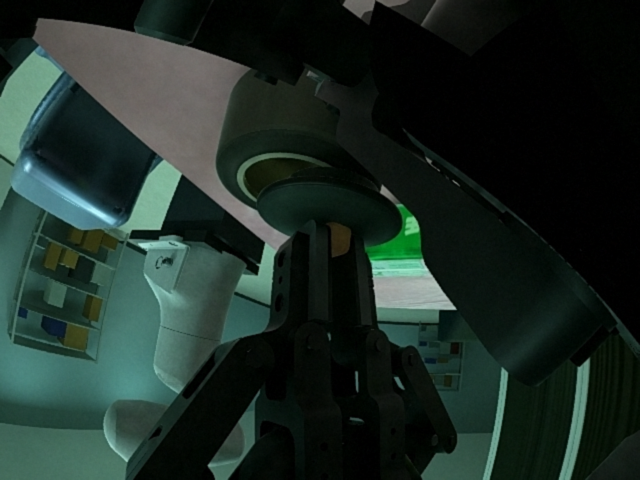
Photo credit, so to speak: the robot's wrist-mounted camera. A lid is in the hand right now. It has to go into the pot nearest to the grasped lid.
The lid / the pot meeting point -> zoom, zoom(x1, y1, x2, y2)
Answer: zoom(180, 0, 540, 360)
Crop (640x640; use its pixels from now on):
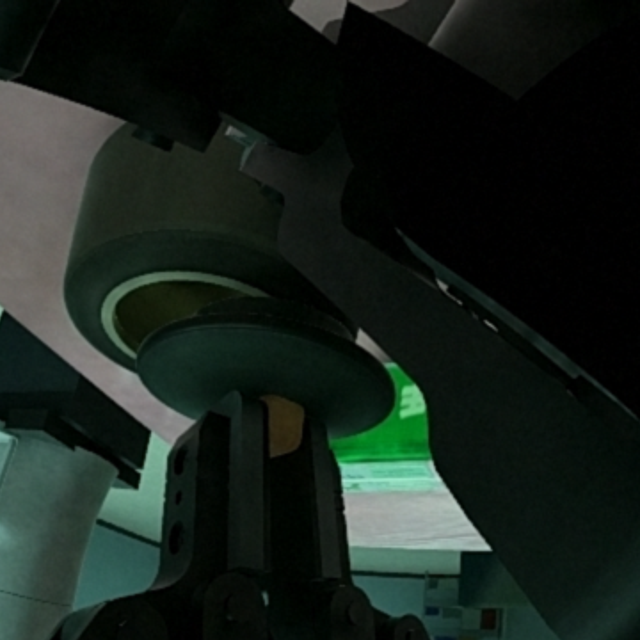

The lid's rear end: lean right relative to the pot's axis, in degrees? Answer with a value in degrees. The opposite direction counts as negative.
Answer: -1

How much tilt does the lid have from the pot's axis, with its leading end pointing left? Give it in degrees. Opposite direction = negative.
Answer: -1
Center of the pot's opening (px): [203, 338]
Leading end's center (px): [271, 346]
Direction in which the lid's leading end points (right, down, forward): [0.16, -0.93, 0.34]
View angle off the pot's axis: 60°
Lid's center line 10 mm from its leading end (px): [265, 383]

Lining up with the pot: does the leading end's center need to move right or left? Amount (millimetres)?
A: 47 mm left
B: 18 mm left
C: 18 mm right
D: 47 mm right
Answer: B

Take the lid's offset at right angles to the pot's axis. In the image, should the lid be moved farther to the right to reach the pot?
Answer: No

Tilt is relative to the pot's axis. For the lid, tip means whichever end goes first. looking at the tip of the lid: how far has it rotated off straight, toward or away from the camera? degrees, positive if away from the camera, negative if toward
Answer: -2°

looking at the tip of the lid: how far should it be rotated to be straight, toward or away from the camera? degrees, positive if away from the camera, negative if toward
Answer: +2°
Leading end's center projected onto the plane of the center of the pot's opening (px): [276, 313]

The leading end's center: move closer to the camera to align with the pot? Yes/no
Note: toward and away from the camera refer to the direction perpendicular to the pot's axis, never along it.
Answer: No

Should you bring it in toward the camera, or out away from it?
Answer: Out away from it
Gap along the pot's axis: 10 mm
